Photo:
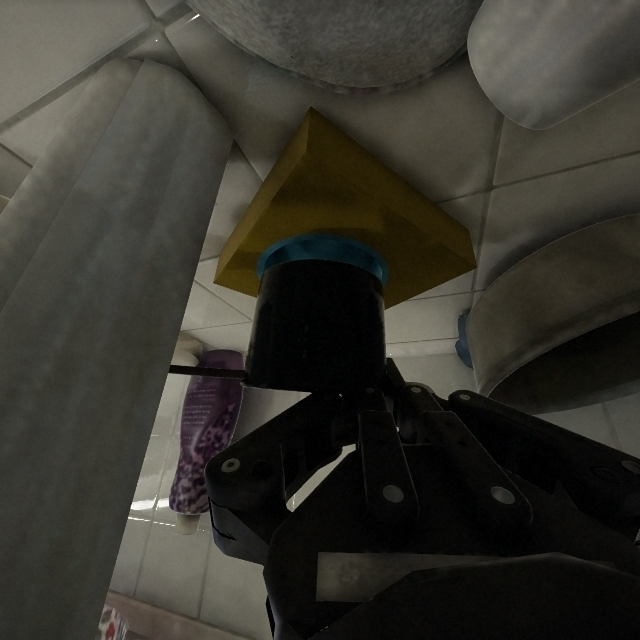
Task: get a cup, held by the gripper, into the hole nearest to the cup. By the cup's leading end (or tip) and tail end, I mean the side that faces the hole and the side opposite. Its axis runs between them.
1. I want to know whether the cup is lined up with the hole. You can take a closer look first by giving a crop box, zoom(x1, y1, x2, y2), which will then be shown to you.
zoom(210, 120, 520, 430)
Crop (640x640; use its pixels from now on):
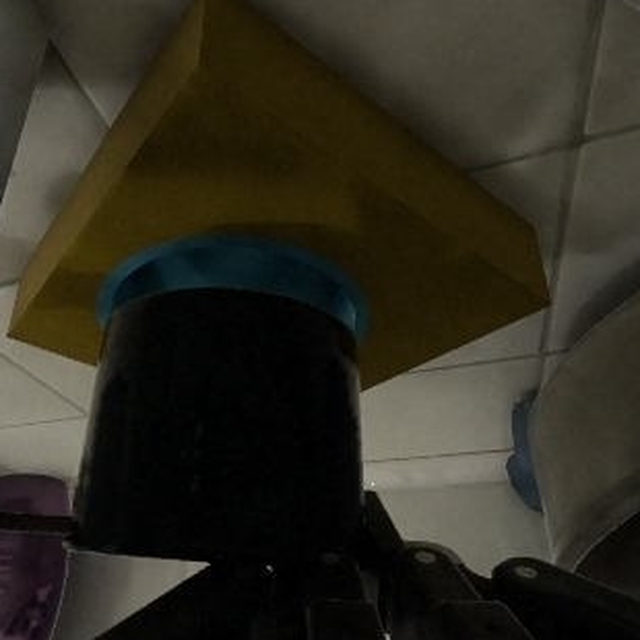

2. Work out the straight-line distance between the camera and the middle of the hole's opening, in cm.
18.5 cm

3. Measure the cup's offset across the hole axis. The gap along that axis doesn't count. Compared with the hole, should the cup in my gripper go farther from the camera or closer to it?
It should go farther from the camera.

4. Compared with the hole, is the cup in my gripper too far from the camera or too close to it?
It's too close to the camera.

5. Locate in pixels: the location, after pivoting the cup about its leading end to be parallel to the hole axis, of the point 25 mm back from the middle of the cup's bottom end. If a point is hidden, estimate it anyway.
(227, 417)

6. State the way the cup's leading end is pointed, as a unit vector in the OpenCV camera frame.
[0.07, -0.97, 0.23]

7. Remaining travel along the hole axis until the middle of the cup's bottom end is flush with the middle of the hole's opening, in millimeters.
12 mm

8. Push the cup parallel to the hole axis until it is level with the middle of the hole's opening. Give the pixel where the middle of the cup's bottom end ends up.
(233, 302)

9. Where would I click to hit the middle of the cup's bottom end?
(231, 336)

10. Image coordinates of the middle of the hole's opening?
(232, 327)

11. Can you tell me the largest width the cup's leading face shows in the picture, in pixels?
245

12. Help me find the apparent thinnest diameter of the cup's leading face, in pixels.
89

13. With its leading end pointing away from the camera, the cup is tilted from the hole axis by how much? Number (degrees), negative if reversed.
-11.3

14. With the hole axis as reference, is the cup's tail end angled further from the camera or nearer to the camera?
Further

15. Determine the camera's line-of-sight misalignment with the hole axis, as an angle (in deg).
57.2
